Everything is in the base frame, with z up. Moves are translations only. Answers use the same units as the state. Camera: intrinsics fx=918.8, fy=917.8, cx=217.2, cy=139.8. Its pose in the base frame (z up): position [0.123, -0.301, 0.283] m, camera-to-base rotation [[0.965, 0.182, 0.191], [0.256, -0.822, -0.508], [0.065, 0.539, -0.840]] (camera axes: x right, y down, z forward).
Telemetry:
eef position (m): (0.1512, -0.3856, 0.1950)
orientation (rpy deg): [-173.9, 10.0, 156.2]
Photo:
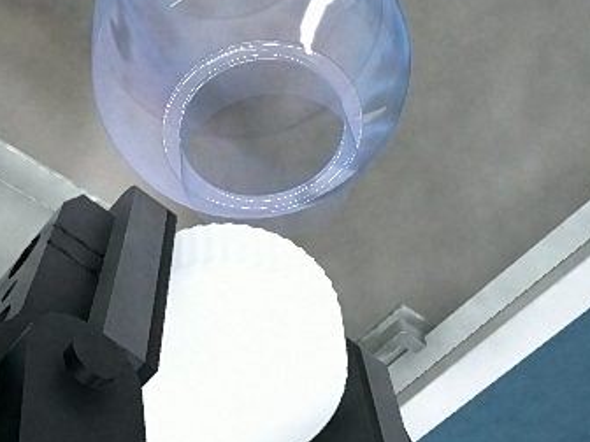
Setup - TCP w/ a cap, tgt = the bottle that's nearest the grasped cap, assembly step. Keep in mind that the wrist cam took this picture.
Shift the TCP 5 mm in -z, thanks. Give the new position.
(0.1512, -0.3856, 0.1900)
